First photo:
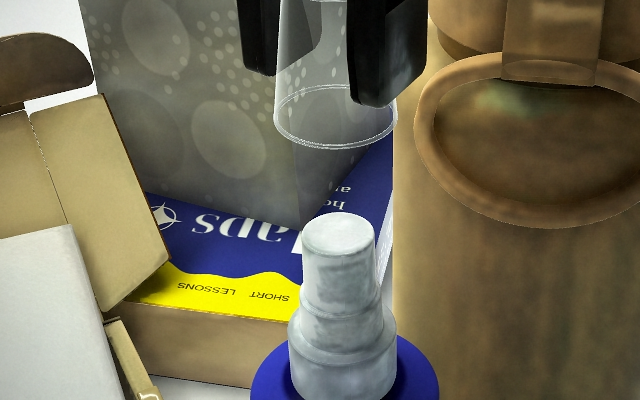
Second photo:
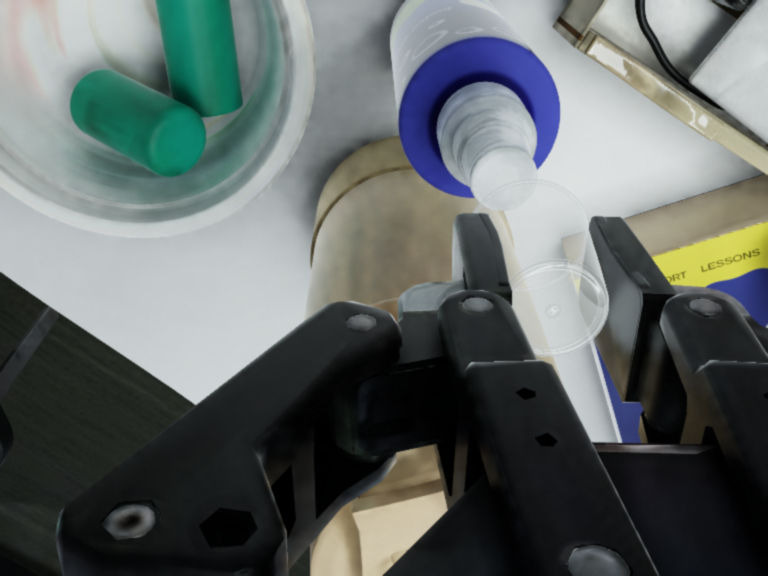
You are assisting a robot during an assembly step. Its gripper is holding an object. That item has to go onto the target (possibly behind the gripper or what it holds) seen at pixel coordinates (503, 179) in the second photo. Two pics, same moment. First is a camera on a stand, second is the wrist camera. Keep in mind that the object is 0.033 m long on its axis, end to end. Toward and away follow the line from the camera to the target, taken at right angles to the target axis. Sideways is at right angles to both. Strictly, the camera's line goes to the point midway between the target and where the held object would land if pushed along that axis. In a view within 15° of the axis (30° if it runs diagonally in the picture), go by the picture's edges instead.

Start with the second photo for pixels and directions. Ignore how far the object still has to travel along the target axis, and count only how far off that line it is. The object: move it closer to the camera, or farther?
Closer
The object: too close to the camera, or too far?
Too far
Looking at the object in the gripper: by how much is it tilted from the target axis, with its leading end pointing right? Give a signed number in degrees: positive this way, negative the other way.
1
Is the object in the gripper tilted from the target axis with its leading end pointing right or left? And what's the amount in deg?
1 degree right
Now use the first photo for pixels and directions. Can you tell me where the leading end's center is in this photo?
(335, 117)
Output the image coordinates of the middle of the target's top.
(337, 232)
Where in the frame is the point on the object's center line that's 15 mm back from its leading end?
(334, 55)
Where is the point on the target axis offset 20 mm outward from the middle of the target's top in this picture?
(335, 162)
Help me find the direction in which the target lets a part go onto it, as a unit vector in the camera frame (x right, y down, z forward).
[0.04, 0.81, 0.58]
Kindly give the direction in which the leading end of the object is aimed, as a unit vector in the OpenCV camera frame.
[0.02, 0.82, 0.57]
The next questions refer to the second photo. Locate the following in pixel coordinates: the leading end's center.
(526, 236)
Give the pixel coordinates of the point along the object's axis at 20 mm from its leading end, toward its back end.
(541, 278)
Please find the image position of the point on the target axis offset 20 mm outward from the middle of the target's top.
(516, 209)
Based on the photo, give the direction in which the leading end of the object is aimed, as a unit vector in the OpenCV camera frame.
[0.00, -0.48, 0.88]
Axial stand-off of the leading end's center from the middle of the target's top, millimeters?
30.4 mm
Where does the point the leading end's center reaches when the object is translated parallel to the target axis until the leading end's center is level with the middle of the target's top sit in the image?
(506, 188)
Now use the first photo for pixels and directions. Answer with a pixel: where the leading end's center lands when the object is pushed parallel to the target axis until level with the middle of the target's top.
(339, 226)
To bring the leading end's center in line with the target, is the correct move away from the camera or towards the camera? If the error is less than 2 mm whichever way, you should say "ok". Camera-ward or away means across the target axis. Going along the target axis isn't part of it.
towards
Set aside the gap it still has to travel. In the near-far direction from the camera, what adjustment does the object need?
Move it nearer the camera.
